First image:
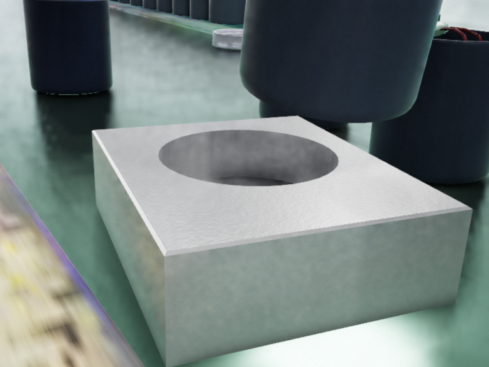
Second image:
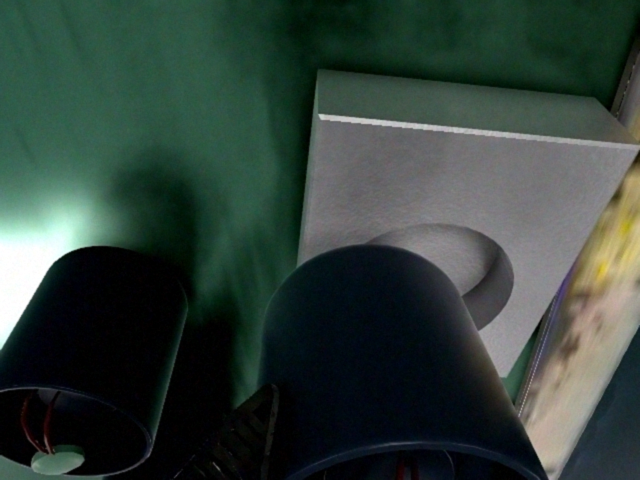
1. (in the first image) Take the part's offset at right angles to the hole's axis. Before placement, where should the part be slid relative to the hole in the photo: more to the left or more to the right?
It should be slid more to the left.
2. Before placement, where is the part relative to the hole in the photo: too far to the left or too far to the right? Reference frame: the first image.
It's too far to the right.
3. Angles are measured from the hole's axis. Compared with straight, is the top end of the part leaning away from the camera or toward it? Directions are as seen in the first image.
Toward
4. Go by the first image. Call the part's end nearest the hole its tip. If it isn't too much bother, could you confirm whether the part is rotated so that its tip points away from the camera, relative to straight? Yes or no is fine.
Yes
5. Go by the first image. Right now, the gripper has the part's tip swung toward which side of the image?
Left
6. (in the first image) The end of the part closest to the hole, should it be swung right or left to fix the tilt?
It should be swung right.
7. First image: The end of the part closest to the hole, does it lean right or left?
It leans left.
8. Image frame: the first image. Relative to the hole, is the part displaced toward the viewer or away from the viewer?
Away from the viewer
